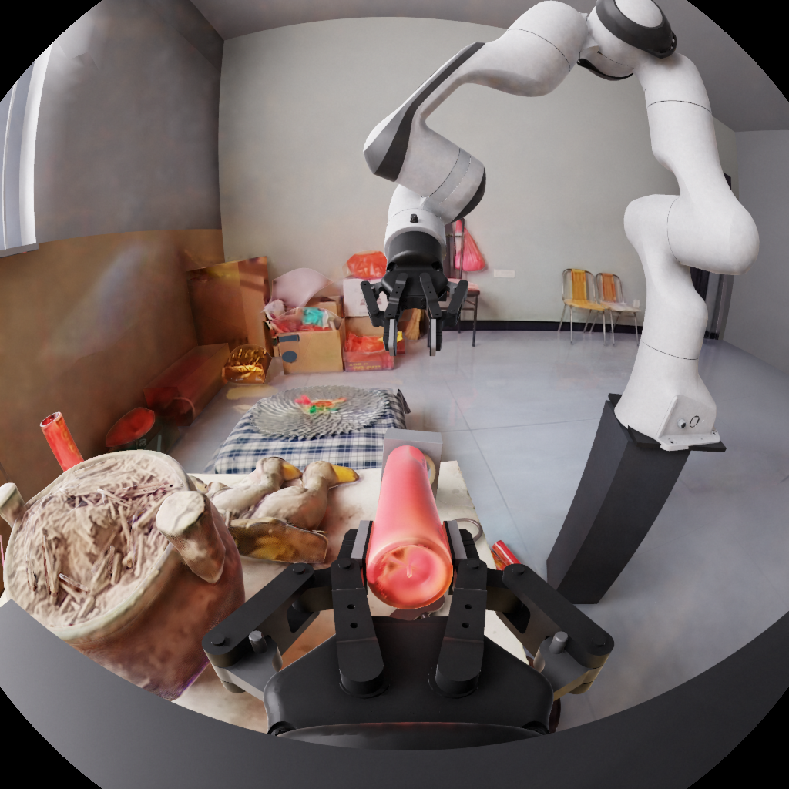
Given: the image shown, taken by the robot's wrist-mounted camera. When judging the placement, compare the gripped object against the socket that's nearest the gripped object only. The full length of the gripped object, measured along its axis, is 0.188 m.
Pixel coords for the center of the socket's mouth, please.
(410, 472)
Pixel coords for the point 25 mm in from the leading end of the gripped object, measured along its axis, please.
(406, 471)
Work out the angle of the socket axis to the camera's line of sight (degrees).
22
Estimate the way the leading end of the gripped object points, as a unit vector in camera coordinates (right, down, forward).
[0.02, -0.05, 1.00]
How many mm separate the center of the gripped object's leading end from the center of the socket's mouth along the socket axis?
Can't tell exactly at this size: probably 0 to 22 mm. A closer look would settle it.
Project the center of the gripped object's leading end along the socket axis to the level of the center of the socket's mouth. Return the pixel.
(406, 462)
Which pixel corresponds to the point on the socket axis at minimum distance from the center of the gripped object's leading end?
(410, 473)
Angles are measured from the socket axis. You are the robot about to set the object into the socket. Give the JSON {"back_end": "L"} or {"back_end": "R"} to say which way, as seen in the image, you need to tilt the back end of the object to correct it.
{"back_end": "L"}
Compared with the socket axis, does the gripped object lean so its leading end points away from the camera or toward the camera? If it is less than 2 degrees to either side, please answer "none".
Away
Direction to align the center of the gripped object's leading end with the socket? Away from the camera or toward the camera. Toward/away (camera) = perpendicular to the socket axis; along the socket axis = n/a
Away
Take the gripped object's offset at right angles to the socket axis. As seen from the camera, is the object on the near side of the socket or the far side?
near
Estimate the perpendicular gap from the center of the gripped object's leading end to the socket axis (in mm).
10.7
